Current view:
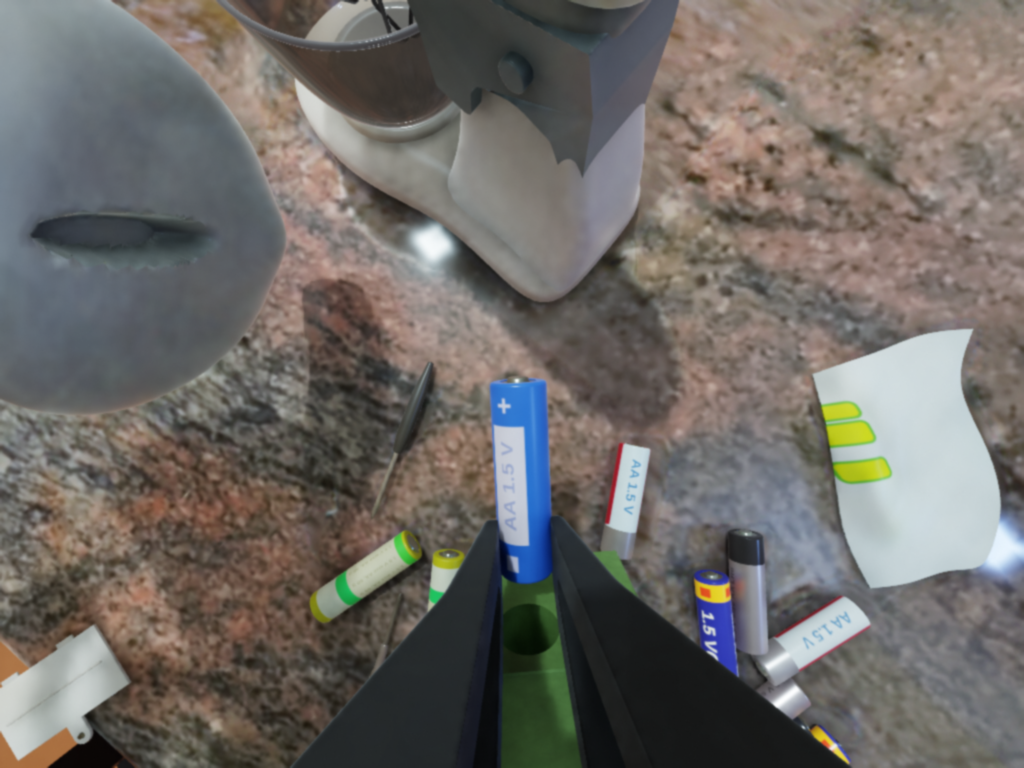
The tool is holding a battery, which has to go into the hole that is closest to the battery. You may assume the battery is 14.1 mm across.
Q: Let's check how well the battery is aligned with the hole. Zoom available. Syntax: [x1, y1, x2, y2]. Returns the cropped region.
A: [260, 358, 670, 768]
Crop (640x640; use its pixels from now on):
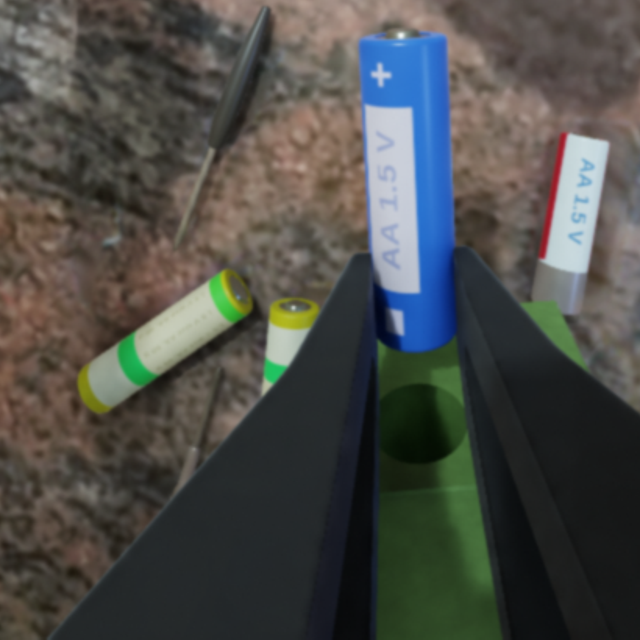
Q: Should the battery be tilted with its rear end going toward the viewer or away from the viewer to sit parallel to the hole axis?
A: Toward
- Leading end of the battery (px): (415, 331)
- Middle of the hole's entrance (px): (418, 420)
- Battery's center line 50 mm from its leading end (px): (402, 32)
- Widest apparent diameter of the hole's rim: 97 px
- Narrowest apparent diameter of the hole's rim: 80 px
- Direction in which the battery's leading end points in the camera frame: [0.05, 0.99, 0.11]
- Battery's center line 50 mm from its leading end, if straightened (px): (400, 39)
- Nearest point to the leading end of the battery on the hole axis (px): (413, 329)
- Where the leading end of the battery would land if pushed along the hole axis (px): (420, 423)
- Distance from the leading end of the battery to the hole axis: 0.6 mm
